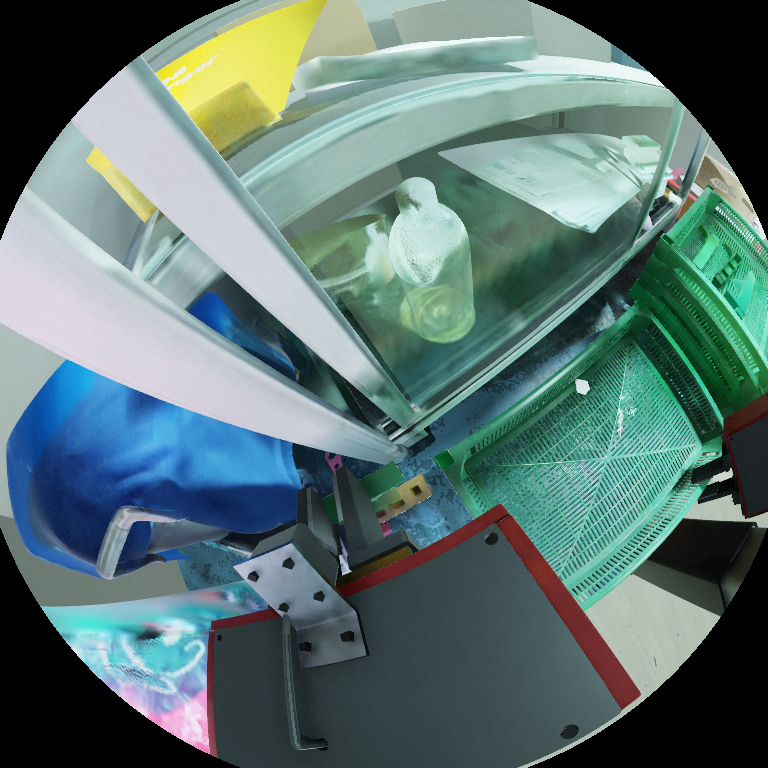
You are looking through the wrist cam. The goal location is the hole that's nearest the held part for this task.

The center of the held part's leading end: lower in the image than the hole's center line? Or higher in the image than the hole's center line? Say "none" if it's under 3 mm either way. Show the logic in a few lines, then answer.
Leading end at (393, 495), hole at (396, 501)
Gap along the axis ≈ 23.1 mm
Pushed straight in, it lands at (397, 494)
Its miss has a component of 6.7 px toward the top of the picture
Scale that way ≈ 0.73 px/mm
Offset = 6.7 / 0.73 = 9.2 mm
=> Higher

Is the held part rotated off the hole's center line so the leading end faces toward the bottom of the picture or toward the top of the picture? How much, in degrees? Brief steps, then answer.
Leading end at (393, 495)
50 mm back along its center line: (385, 497)
If it were straight, that would be at (381, 497)
The difference has a component of 0.5 px toward the top of the picture
At about 0.89 px/mm, that's 0.5 / 0.89 = 0.6 mm
Its rear end leans asin(0.6 / 50) = 1° that way, so its leading end points toward the bottom of the picture
=> 1 degree down

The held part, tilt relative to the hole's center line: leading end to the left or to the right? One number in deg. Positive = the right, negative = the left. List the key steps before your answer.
Leading end at (393, 495)
50 mm back along its center line: (385, 497)
If it were straight, that would be at (381, 497)
The difference has a component of 3.7 px to the right
At about 0.88 px/mm, that's 3.7 / 0.88 = 4.2 mm
Its rear end leans asin(4.2 / 50) = 5° that way, so its leading end points to the left
=> -5

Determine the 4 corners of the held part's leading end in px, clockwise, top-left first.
(384, 493), (395, 486), (402, 498), (390, 504)

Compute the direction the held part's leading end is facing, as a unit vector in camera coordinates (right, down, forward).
[0.20, 0.34, 0.92]
